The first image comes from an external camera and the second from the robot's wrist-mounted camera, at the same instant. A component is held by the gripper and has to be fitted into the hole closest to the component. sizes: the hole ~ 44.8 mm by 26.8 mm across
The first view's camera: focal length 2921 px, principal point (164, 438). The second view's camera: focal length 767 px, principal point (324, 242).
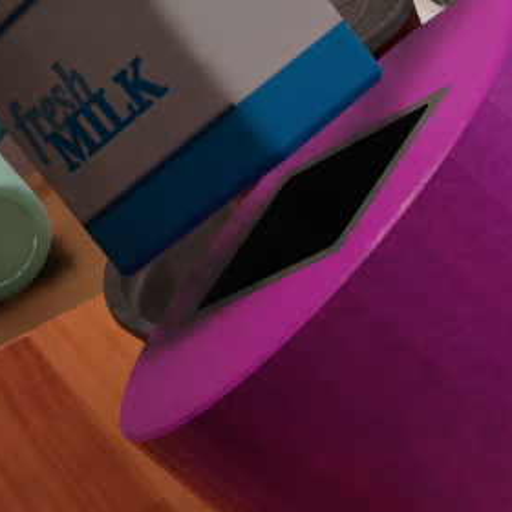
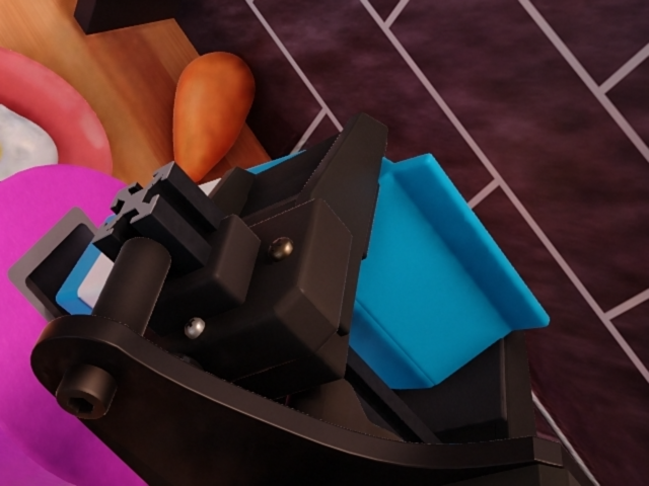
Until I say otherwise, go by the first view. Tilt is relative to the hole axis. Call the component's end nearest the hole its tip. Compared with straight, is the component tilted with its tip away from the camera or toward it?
It's tilted with its tip toward the camera.
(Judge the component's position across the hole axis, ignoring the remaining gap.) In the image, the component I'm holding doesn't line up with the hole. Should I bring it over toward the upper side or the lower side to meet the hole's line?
upper
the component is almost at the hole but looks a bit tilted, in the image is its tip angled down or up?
its tip is angled down.
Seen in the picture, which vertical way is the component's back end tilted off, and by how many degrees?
Up, 11°
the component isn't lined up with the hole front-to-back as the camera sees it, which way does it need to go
forward, toward the camera
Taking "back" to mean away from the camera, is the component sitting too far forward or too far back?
too far back
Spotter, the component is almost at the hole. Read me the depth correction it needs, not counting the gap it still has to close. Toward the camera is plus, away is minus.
+2 mm
